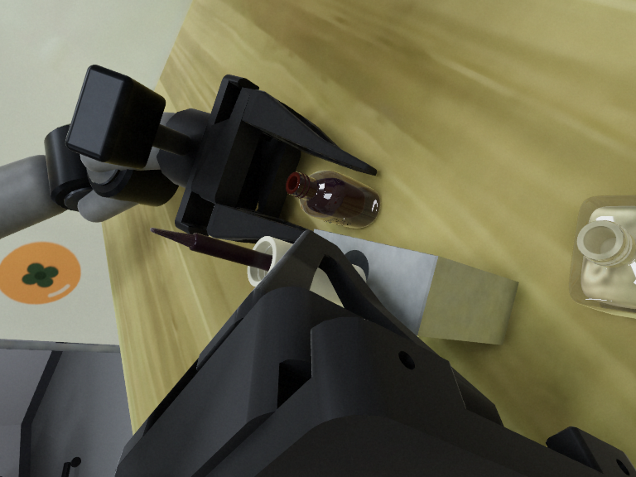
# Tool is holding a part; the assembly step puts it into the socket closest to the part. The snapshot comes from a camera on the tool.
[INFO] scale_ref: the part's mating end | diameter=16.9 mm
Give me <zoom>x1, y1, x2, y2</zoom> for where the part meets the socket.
<zoom>230, 200, 420, 390</zoom>
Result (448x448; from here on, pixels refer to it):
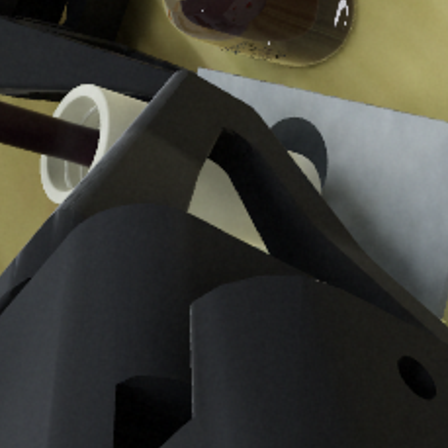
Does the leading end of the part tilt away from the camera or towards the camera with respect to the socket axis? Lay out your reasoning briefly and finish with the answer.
If it were straight, the part would be seen about 45° from end-on
It's seen about 48° from end-on
Its rear end leans 48 - 45 = 3° away from the camera, so its leading end points towards the camera
Final answer: towards
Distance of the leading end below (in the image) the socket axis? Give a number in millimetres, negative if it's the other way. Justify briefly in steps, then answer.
Leading end at x=287, y=202, socket at x=287, y=169
Gap along the axis ≈ 1.6 mm
Pushed straight in, it lands at x=293, y=203
Its miss has a component of 31.9 px down in the image
Scale that way ≈ 6.17 px/mm
Offset = 31.9 / 6.17 = 5.2 mm
Final answer: 5.2
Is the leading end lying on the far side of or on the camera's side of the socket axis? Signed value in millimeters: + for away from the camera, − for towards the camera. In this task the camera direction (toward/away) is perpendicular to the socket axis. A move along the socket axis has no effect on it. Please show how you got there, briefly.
Leading end at x=287, y=202, socket at x=287, y=169
Gap along the axis ≈ 1.6 mm
Pushed straight in, it lands at x=293, y=203
Its miss has a component of 13.2 px towards the camera
Scale that way ≈ 4.41 px/mm
Offset = 13.2 / 4.41 = 3.0 mm
Final answer: -3.0
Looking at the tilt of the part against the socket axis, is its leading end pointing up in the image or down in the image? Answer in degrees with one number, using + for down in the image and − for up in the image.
3
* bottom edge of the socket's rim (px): x=276, y=222
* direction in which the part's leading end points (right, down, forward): [0.77, 0.26, 0.58]
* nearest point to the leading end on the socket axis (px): x=280, y=168
